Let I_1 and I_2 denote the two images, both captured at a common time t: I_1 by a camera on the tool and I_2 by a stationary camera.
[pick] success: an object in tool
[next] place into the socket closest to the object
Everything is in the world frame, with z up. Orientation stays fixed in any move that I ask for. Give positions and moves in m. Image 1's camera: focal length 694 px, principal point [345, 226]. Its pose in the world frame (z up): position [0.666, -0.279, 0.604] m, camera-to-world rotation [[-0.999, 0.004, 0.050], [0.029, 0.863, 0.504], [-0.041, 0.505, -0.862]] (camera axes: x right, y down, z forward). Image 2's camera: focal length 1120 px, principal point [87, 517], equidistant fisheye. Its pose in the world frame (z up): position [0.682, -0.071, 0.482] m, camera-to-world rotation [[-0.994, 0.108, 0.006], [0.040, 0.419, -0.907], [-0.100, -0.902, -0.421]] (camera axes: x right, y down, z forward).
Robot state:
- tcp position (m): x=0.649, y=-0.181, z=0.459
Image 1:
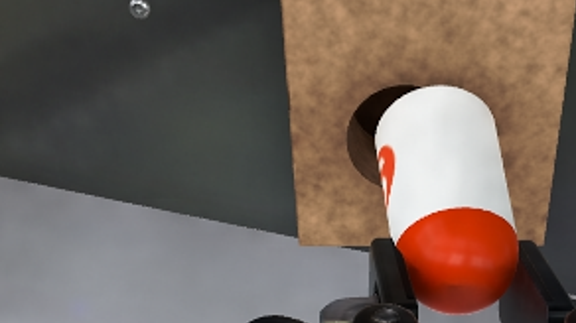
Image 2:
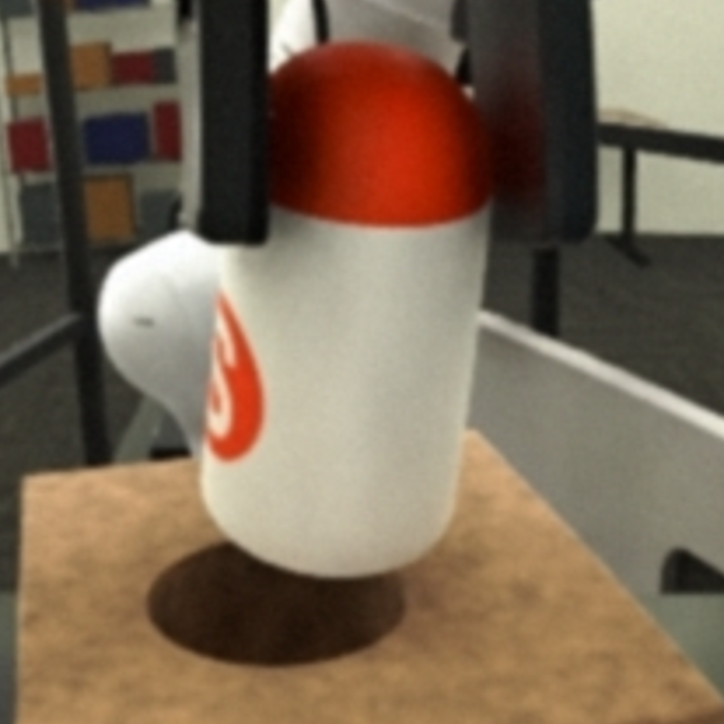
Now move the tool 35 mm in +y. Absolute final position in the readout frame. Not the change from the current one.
x=0.649, y=-0.146, z=0.459
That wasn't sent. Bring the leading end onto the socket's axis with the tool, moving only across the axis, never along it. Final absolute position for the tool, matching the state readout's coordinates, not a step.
x=0.657, y=-0.174, z=0.459
